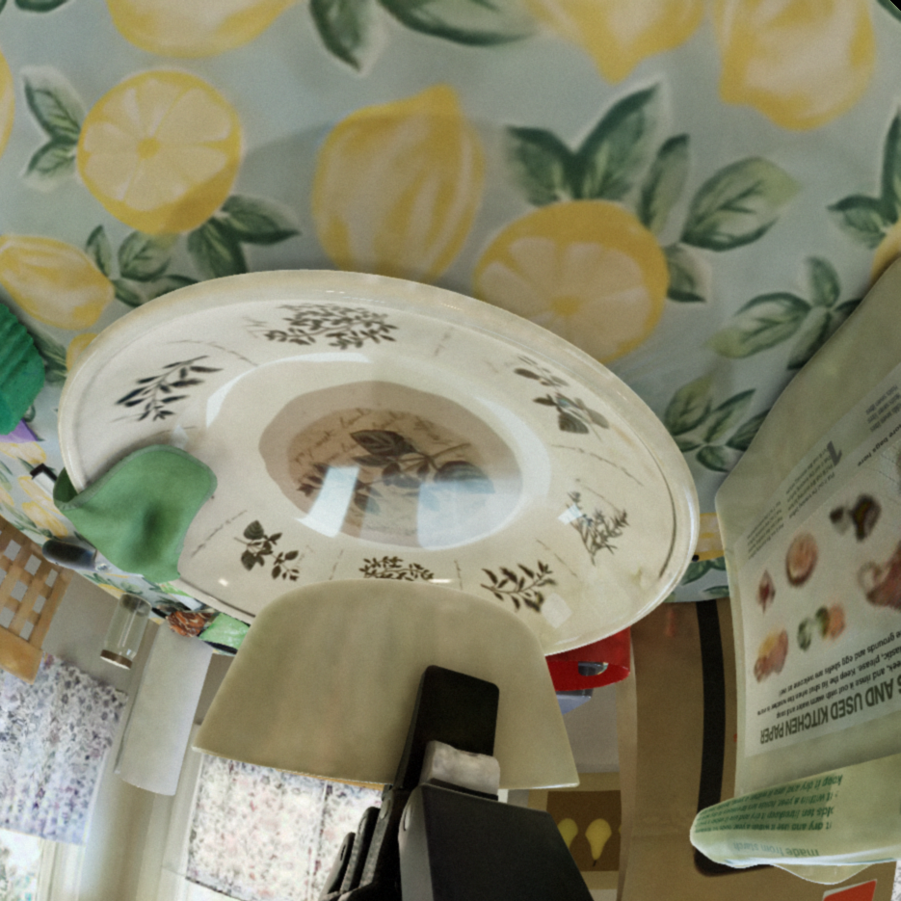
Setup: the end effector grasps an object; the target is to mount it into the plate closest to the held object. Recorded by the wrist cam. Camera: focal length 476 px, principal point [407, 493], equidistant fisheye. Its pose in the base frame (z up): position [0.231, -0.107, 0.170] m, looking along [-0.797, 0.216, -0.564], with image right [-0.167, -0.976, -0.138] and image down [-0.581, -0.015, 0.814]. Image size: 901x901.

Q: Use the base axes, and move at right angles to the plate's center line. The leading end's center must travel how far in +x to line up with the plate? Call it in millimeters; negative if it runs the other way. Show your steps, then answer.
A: Move right ≈ -25.2 mm, along [-0.30, -0.96, 0.00]
Move away from the camera ≈ 32.2 mm, along [-0.96, 0.30, 0.00]
x: -25.2 × -0.3 + 32.2 × -0.96 = -23.4 mm
Answer: -23.4
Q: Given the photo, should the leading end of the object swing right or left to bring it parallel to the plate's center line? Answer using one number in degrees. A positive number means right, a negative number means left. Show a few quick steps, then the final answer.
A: Leading end at [398, 627]
50 mm back along its center line: [386, 743]
If it were straight, that would be at [379, 743]
The difference has a component of 6.6 px right
At about 2.57 px/mm, that's 6.6 / 2.57 = 2.6 mm
Its tail end leans asin(2.6 / 50) = 3° that way, so its leading end points left
Answer: 3
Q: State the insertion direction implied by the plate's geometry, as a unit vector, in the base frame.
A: [0.00, 0.00, -1.00]
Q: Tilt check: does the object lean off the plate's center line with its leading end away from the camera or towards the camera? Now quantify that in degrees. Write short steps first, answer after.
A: If it were straight, the object would be seen about 72° from end-on
It's seen about 71° from end-on
Its tail end leans 72 - 71 = 1° towards the camera, so its leading end points away from the camera
Answer: 1° away
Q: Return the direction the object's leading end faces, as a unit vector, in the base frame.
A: [-0.01, 0.06, -1.00]
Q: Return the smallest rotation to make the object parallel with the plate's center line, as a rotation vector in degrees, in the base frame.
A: [-3, 0, 0]
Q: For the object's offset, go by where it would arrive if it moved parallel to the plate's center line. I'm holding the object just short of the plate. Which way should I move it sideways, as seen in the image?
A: Left.
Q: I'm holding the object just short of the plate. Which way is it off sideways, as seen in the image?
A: Right.
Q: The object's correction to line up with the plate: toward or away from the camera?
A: Away
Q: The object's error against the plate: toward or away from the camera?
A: Toward
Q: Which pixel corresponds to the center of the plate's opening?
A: [353, 572]
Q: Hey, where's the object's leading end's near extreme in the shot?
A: [416, 577]
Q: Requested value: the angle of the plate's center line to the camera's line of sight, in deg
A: 66
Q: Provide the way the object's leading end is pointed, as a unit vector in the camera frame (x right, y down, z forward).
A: [0.08, -0.81, 0.58]
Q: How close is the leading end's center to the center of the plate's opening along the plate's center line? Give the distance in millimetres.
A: 35.5 mm
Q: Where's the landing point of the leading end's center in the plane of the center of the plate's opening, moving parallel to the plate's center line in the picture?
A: [409, 554]
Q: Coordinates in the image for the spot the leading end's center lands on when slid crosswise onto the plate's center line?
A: [339, 637]
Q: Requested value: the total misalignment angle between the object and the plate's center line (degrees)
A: 3
